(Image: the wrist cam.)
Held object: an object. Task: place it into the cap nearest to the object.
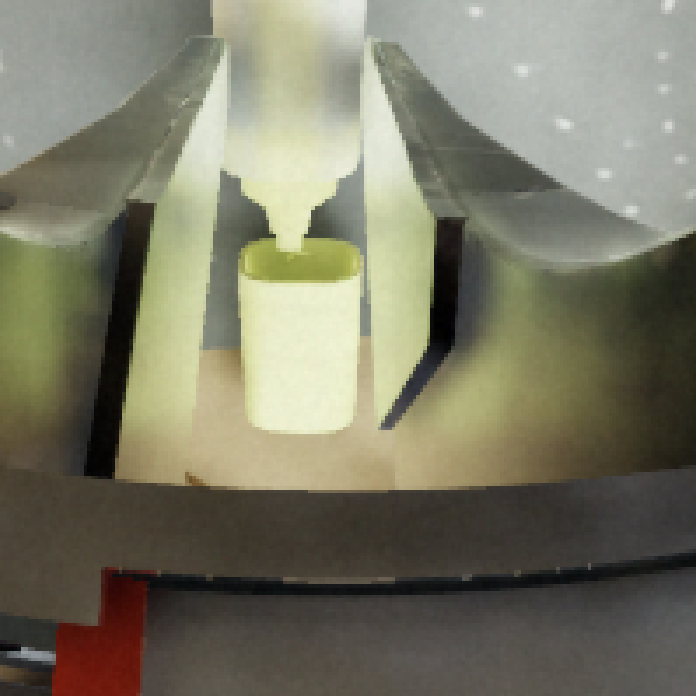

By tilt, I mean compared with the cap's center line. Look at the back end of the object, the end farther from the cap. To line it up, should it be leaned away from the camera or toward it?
Away
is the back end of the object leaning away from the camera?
no
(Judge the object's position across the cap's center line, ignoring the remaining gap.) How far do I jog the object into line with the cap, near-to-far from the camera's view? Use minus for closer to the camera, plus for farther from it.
+5.9 mm
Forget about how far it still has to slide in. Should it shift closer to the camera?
No
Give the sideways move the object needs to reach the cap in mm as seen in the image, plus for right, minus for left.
+2.1 mm
